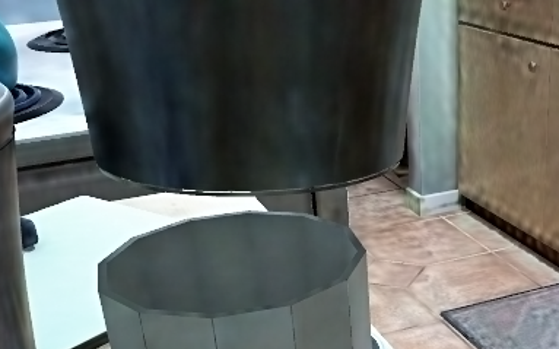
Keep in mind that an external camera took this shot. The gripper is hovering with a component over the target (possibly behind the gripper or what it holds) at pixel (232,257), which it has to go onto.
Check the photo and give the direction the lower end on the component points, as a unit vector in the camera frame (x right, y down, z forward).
[-0.02, 0.90, 0.44]
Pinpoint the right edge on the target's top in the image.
(363, 242)
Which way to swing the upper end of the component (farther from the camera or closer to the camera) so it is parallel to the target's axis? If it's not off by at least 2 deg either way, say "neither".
closer
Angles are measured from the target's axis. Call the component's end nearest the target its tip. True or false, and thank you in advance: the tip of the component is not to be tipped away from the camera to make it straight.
False
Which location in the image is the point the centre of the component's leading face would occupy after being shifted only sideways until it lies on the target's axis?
(220, 172)
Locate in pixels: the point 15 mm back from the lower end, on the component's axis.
(247, 57)
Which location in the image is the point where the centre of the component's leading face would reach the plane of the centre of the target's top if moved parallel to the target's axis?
(262, 237)
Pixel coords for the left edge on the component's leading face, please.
(95, 159)
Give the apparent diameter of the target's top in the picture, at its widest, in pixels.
269
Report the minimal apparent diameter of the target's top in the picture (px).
103
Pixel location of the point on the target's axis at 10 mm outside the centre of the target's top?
(223, 197)
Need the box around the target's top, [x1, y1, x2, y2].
[96, 210, 363, 316]
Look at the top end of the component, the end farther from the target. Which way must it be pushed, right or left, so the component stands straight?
Left
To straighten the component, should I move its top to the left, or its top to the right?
Top to the left
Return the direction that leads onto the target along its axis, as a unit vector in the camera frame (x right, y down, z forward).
[0.04, 0.87, 0.49]
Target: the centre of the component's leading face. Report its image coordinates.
(253, 155)
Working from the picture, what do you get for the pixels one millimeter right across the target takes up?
6.3
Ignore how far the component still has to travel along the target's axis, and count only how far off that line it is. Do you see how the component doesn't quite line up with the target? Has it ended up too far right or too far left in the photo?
It's ended up too far right.
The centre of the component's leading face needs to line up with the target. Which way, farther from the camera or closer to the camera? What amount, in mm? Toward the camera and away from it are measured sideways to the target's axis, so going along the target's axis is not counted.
7.2 mm closer
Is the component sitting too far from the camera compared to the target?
Yes
